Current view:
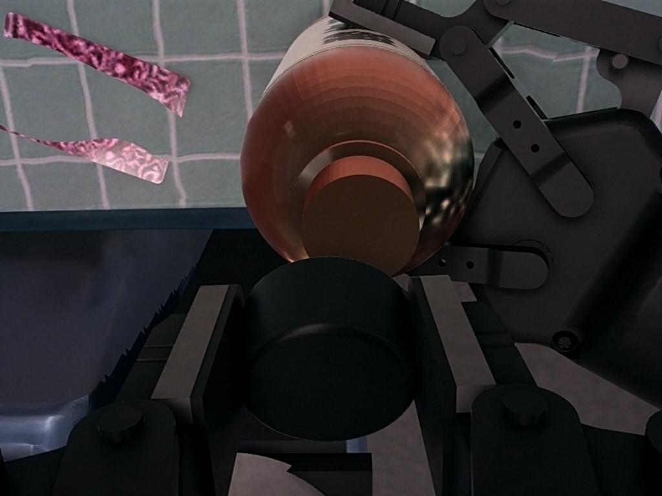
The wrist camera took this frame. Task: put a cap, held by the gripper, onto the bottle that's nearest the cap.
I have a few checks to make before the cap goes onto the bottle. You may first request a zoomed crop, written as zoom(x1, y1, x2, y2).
zoom(150, 130, 480, 460)
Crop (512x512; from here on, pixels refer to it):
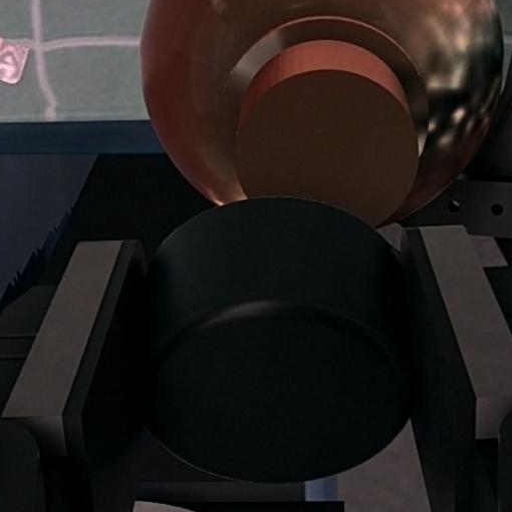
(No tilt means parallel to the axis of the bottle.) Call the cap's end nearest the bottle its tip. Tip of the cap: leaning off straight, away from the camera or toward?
Toward
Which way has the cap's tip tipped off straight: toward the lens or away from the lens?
Toward the lens, by 15°.
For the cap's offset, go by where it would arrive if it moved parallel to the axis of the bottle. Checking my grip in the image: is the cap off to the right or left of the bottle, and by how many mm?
Left, 6.6 mm
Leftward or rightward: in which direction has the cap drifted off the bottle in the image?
Leftward
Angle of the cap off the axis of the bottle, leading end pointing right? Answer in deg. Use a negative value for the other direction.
-1
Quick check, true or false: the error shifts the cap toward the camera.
False
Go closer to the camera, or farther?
Closer.
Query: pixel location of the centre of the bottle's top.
[326, 157]
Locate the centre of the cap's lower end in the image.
[275, 295]
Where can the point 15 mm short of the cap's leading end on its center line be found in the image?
[275, 395]
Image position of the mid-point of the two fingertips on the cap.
[275, 334]
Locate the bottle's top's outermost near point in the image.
[327, 68]
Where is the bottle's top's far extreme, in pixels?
[326, 240]
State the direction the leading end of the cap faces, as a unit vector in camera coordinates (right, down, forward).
[-0.01, -0.62, 0.78]
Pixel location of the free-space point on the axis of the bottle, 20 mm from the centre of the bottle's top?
[330, 221]
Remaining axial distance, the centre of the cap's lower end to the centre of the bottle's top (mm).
24.1 mm
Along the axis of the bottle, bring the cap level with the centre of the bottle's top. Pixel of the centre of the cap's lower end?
[279, 208]
